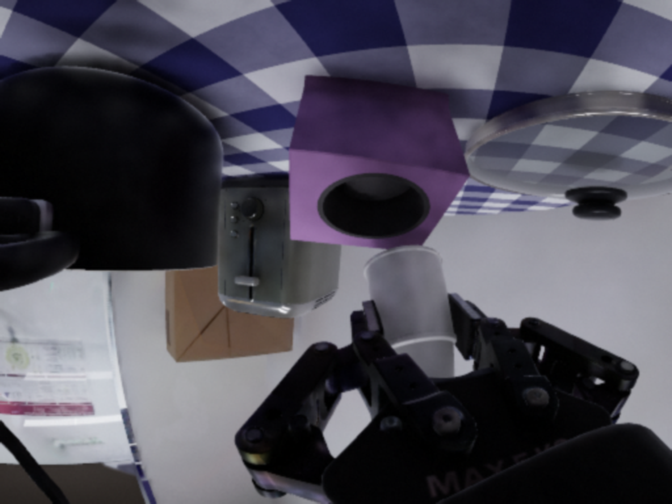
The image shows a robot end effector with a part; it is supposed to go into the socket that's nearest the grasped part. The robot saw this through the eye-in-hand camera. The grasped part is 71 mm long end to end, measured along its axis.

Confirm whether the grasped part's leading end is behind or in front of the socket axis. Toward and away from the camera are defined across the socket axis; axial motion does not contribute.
Behind
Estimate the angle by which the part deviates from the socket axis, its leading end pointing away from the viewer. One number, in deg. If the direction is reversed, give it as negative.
+4
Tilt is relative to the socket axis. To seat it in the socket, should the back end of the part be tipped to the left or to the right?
left
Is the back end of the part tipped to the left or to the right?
right
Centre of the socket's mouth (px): (373, 210)
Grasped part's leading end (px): (403, 266)
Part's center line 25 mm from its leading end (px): (410, 306)
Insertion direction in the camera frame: [0.05, -0.88, 0.48]
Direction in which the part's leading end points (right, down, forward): [-0.05, -0.83, 0.55]
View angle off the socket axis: 54°
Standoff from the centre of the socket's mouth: 0.0162 m
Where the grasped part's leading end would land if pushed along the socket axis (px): (401, 242)
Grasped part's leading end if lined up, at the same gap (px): (374, 237)
